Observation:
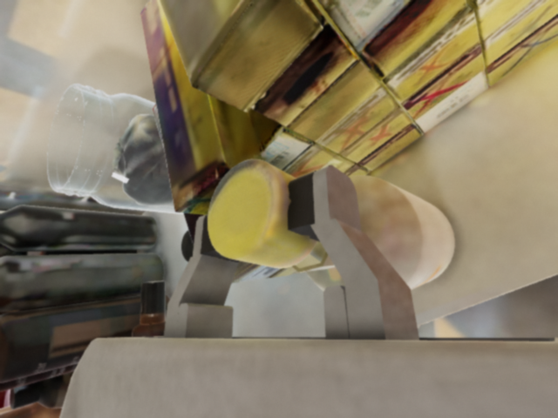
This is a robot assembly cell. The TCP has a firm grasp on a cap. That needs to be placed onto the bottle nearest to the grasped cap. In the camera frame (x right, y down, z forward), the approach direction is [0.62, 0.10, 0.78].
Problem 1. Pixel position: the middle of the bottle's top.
(302, 236)
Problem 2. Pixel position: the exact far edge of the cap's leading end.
(255, 222)
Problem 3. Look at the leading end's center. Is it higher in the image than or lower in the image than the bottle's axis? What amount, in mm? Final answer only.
4 mm higher
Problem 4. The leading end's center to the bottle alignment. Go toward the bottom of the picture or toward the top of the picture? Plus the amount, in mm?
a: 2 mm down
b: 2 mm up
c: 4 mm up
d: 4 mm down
d
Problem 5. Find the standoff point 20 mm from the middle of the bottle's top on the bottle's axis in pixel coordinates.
(269, 234)
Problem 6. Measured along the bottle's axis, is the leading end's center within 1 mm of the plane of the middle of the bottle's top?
no
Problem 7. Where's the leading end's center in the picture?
(286, 224)
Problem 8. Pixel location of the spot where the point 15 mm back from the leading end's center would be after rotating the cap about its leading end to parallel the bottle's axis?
(260, 221)
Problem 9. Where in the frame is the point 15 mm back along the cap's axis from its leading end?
(259, 214)
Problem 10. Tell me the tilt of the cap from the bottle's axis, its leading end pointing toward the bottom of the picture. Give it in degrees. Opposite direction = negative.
10
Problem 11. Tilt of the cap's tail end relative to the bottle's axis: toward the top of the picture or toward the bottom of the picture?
up
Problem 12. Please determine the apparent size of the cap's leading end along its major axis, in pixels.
89
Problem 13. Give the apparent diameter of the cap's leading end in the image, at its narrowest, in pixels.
67
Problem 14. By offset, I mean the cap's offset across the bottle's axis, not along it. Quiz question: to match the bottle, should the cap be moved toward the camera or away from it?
Toward it
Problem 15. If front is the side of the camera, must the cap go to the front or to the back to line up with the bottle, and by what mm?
To the front, 3 mm.
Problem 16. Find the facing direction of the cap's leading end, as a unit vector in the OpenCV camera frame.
[0.64, 0.27, 0.72]
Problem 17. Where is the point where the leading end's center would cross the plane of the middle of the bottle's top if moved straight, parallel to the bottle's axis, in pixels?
(297, 225)
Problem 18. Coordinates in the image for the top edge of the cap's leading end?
(294, 182)
